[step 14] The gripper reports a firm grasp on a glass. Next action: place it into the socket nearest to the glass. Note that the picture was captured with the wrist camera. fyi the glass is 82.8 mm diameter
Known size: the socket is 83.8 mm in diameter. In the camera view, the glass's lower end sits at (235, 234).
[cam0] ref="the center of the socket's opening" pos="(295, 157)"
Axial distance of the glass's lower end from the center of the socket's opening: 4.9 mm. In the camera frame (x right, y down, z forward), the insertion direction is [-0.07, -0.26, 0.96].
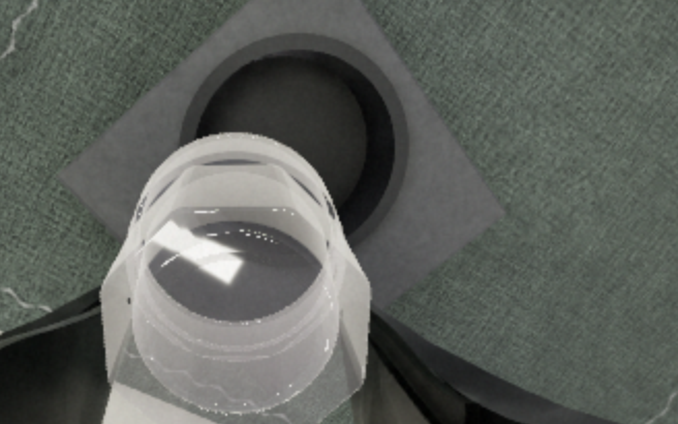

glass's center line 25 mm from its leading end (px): (235, 252)
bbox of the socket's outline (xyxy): [193, 50, 394, 254]
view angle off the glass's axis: 16°
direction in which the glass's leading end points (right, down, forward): [0.02, -0.26, 0.97]
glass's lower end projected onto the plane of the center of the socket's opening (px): (234, 231)
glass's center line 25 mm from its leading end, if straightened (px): (241, 253)
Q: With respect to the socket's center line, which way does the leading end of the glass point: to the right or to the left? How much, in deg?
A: right, 5°
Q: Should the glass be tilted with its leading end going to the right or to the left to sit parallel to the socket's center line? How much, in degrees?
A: left, 5°
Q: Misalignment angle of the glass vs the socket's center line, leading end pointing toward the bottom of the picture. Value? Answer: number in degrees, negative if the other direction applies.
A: 1
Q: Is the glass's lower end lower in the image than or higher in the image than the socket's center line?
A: lower
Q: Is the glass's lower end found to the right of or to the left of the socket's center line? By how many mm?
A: left, 25.2 mm
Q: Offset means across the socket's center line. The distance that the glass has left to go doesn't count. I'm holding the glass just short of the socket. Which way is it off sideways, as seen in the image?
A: Left.
